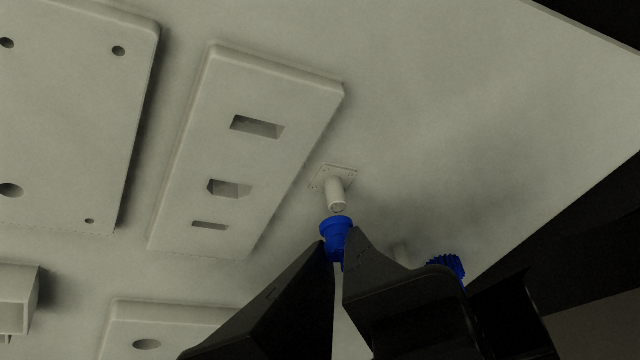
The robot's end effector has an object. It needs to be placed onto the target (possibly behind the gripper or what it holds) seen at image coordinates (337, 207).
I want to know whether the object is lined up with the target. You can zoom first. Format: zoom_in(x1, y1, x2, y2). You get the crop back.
zoom_in(270, 180, 370, 280)
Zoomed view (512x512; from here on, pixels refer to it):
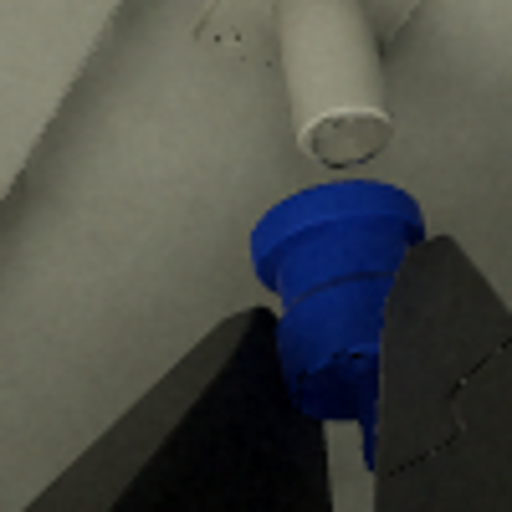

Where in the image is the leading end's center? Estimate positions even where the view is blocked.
[333, 224]

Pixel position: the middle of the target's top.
[346, 139]

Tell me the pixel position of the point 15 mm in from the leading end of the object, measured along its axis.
[371, 385]

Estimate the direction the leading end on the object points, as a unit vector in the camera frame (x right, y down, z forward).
[-0.18, -0.80, 0.57]

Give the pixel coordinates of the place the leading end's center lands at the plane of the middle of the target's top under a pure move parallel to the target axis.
[319, 147]

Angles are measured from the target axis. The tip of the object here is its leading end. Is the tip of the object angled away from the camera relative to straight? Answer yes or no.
no

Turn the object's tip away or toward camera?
away

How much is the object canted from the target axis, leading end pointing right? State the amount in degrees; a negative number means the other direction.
-2
